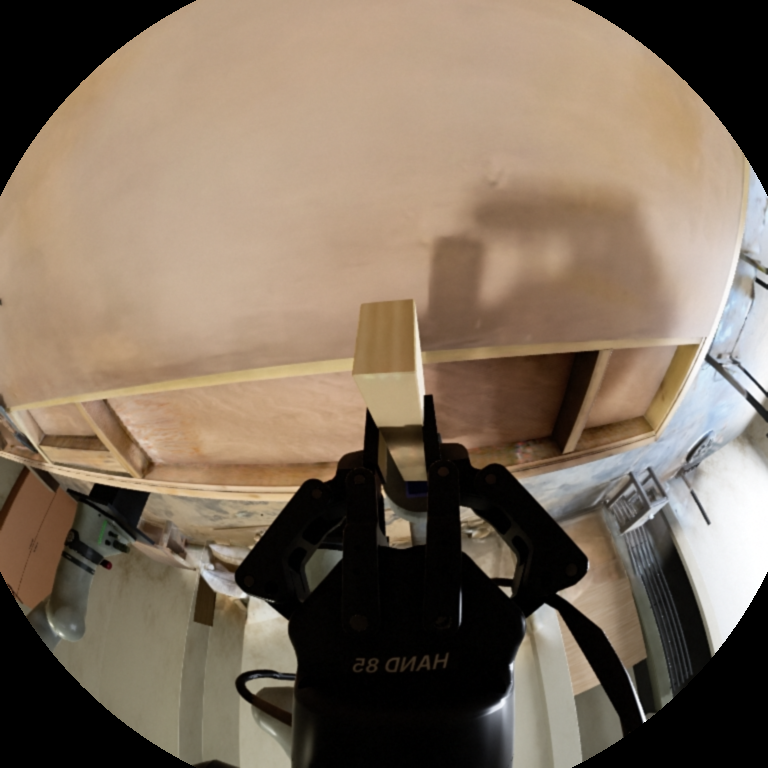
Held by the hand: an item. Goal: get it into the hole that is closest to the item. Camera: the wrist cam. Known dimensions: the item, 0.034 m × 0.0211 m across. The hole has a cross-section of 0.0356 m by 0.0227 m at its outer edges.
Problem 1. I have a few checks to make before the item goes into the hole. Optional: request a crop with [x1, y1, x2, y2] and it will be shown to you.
[350, 320, 560, 530]
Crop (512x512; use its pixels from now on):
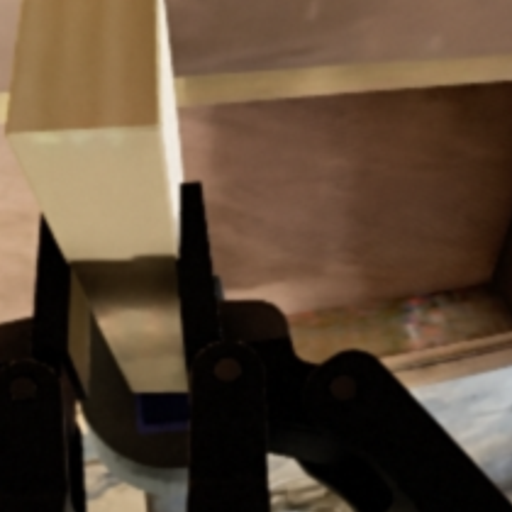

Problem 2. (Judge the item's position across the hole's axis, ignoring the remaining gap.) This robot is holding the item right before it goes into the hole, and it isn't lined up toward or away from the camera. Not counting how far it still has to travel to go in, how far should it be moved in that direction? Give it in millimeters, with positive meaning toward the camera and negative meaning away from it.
+6 mm

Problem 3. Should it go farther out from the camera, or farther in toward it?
Farther in toward the camera, 6 mm.
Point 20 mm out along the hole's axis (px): [172, 354]

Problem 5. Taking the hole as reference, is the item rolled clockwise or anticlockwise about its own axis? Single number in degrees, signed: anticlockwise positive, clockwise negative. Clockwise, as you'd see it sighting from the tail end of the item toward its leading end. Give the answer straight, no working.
-5

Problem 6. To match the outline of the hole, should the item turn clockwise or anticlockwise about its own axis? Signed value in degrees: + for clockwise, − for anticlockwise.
-5
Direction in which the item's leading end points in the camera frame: [0.17, 0.51, 0.85]
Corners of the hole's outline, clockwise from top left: [136, 334], [197, 328], [207, 419], [143, 424]

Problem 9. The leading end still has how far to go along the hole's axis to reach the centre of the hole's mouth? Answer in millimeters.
Unclear at this size: probably 0 to 21 mm. A closer look would help.
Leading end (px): [163, 344]
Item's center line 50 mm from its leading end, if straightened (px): [164, 275]

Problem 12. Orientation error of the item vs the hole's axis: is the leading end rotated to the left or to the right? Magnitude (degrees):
Right, 4°

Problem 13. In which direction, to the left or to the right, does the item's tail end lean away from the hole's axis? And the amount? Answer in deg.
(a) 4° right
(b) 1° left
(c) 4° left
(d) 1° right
c
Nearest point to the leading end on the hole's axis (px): [171, 359]

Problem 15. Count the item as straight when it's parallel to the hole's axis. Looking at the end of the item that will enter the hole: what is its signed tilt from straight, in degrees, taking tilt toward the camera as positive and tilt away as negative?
-8°

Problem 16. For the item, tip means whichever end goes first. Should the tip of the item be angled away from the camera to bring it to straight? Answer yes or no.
no
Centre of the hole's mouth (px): [171, 375]
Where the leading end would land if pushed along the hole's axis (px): [163, 361]

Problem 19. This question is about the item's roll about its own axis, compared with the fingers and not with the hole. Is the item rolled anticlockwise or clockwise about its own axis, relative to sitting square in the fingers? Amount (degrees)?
Clockwise, 4°
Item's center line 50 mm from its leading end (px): [152, 297]
